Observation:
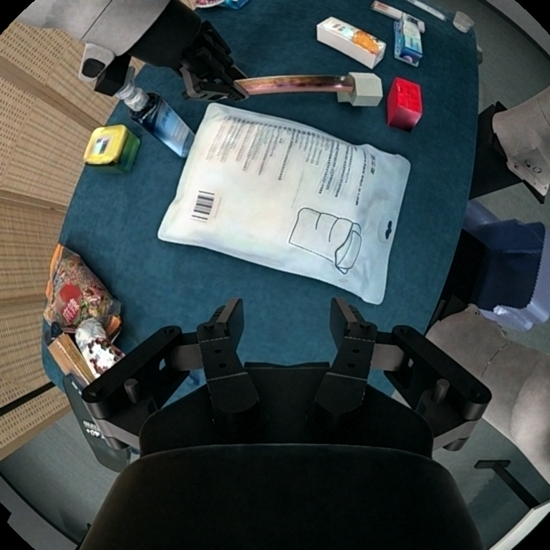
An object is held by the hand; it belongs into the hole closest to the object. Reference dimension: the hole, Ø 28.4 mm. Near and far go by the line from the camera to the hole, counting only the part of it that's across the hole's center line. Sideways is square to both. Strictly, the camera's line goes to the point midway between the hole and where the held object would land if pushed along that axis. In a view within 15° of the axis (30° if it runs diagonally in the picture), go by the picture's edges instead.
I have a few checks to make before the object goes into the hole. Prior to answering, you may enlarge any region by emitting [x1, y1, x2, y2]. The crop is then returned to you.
[270, 30, 370, 130]
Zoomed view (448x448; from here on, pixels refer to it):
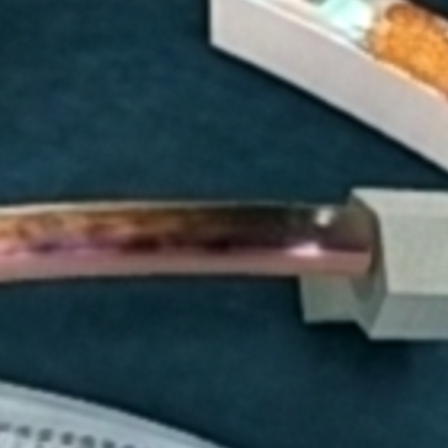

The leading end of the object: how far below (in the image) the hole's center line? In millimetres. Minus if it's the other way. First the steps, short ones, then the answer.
Leading end at [362, 243], hole at [360, 262]
Gap along the axis ≈ 2.1 mm
Pushed straight in, it lands at [369, 243]
Its miss has a component of 19.9 px toward the top of the picture
Scale that way ≈ 2.9 px/mm
Offset = 19.9 / 2.9 = 6.9 mm
Answer: -6.9

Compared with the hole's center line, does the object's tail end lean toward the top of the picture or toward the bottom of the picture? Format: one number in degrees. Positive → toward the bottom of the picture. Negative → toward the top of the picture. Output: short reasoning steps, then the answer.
Leading end at [362, 243]
50 mm back along its center line: [205, 237]
If it were straight, that would be at [207, 245]
The difference has a component of 8.5 px toward the top of the picture
At about 3.0 px/mm, that's 8.5 / 3.0 = 2.8 mm
Its tail end leans asin(2.8 / 50) = 3° that way, so its leading end points toward the bottom of the picture
Answer: -3
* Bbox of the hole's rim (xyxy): [346, 222, 375, 303]
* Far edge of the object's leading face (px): [352, 243]
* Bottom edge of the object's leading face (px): [363, 277]
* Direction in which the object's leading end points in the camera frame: [1.00, -0.07, -0.03]
